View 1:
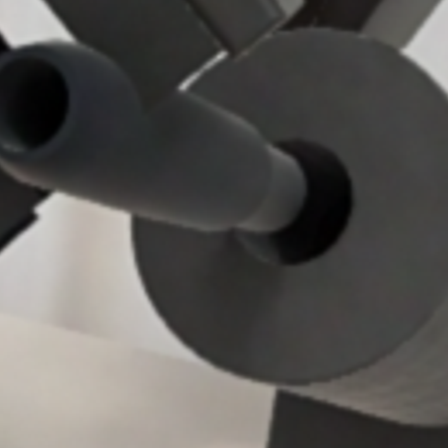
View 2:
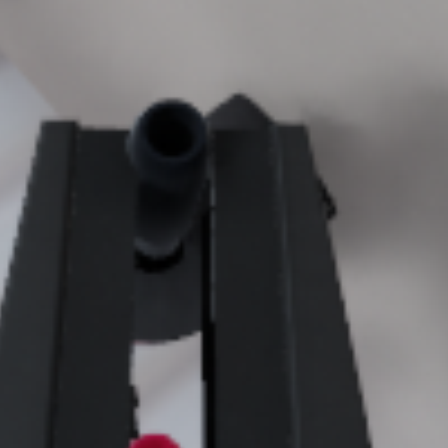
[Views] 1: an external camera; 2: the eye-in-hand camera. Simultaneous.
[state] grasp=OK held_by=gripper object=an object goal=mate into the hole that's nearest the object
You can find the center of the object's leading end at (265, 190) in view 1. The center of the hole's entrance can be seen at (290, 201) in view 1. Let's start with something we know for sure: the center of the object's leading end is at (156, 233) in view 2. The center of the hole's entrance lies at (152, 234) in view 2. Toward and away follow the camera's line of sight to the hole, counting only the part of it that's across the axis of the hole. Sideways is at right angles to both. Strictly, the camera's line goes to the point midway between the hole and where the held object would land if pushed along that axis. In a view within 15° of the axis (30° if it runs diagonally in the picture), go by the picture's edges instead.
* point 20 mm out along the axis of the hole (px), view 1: (206, 154)
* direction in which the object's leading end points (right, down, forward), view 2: [0.02, 0.40, 0.92]
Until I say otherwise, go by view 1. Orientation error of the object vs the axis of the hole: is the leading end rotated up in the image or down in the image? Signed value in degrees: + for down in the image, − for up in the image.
-3
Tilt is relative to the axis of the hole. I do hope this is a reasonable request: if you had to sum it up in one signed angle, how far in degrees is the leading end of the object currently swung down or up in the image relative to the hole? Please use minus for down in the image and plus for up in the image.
+3°
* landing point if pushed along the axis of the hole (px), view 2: (155, 237)
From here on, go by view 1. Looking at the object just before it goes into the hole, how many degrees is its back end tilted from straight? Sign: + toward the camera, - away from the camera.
+6°
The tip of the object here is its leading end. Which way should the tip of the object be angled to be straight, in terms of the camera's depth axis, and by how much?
Toward the camera, 6°
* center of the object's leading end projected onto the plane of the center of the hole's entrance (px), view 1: (284, 201)
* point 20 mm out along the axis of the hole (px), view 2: (156, 219)
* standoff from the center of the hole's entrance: 5.0 mm
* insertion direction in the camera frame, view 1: [0.52, 0.21, 0.83]
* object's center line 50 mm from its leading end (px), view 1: (28, 104)
